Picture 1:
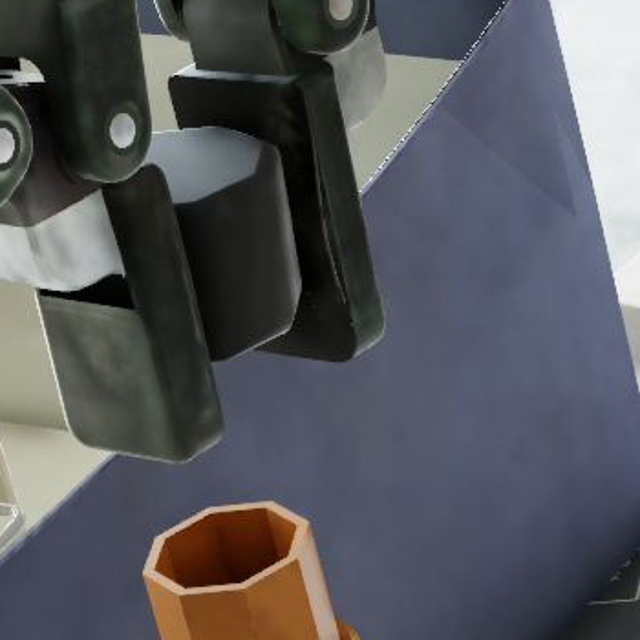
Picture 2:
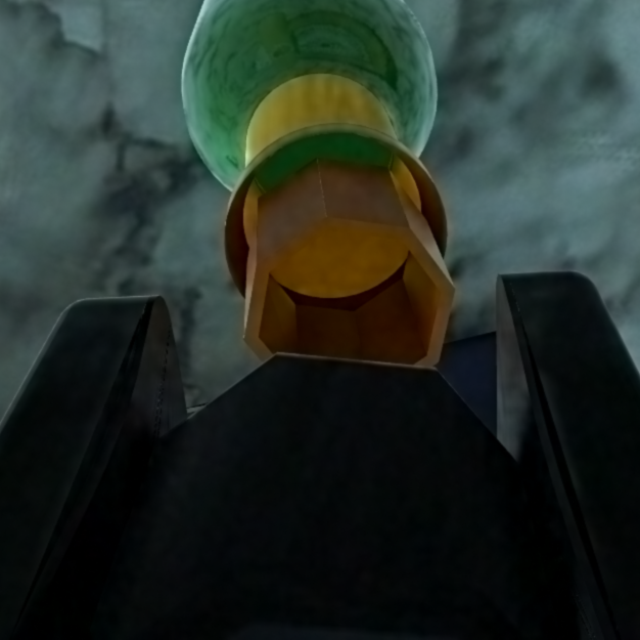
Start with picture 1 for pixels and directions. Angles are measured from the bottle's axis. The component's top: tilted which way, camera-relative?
Away from the camera.
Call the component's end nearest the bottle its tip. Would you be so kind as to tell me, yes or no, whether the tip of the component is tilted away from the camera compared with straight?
No
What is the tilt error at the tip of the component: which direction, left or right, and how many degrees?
Left, 4.4°
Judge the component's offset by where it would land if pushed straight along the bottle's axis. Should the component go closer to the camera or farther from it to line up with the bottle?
Closer
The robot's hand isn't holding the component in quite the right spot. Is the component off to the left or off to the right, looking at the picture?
It's off to the right.
